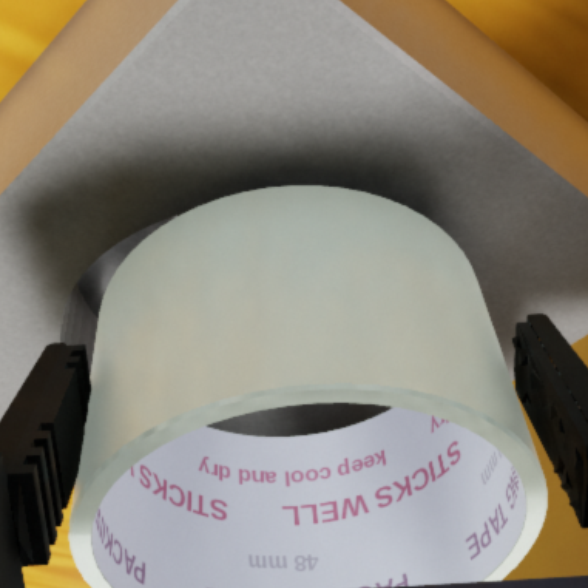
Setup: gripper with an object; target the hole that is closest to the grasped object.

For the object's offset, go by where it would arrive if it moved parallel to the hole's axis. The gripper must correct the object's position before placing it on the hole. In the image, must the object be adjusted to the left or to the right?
To the left
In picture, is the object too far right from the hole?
Yes
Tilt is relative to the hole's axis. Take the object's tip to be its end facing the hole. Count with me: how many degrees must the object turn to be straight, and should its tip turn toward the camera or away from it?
3 degrees, toward the camera.
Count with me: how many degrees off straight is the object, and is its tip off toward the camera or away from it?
3 degrees, away from the camera.
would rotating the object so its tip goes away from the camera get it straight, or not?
no
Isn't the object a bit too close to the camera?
Yes
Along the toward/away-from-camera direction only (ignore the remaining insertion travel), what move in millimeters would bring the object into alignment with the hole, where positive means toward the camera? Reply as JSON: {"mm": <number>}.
{"mm": -9}
